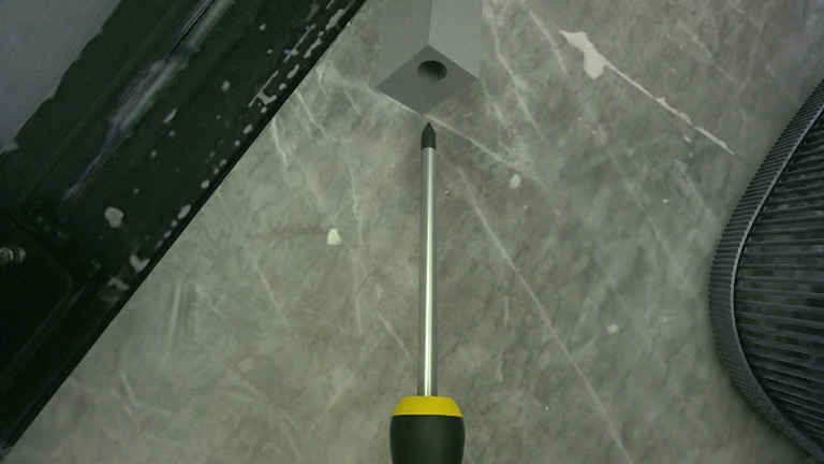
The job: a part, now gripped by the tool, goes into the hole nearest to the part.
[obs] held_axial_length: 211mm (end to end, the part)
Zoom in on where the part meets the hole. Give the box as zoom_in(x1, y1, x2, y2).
zoom_in(340, 30, 500, 190)
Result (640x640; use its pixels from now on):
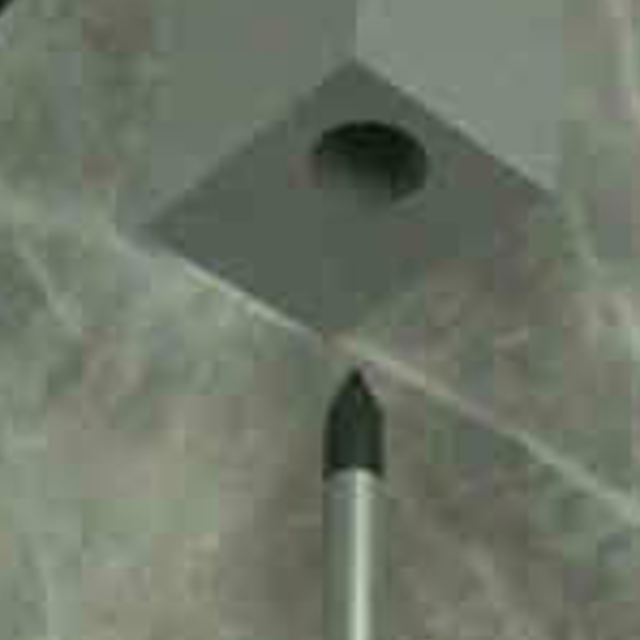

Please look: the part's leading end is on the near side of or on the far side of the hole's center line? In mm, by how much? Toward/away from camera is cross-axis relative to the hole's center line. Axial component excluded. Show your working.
Leading end at (354, 371), hole at (368, 165)
Gap along the axis ≈ 19.2 mm
Pushed straight in, it lands at (369, 211)
Its miss has a component of 45.9 px to the far side
Scale that way ≈ 6.85 px/mm
Offset = 45.9 / 6.85 = 6.7 mm
=> far side, 6.7 mm

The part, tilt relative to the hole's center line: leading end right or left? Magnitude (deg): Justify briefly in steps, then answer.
Leading end at (354, 371)
20 mm back along its center line: (354, 542)
If it were straight, that would be at (337, 551)
The difference has a component of 15.5 px right
At about 10.77 px/mm, that's 15.5 / 10.77 = 1.4 mm
Its rear end leans asin(1.4 / 20) = 4° that way, so its leading end points left
=> left, 4°

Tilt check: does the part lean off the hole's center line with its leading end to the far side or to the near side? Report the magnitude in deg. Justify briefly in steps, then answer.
Leading end at (354, 371)
20 mm back along its center line: (354, 542)
If it were straight, that would be at (337, 551)
The difference has a component of 9.4 px to the near side
At about 5.37 px/mm, that's 9.4 / 5.37 = 1.8 mm
Its rear end leans asin(1.8 / 20) = 5° that way, so its leading end points to the far side
=> far side, 5°

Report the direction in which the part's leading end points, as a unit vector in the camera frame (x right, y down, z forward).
[0.02, -0.90, 0.44]
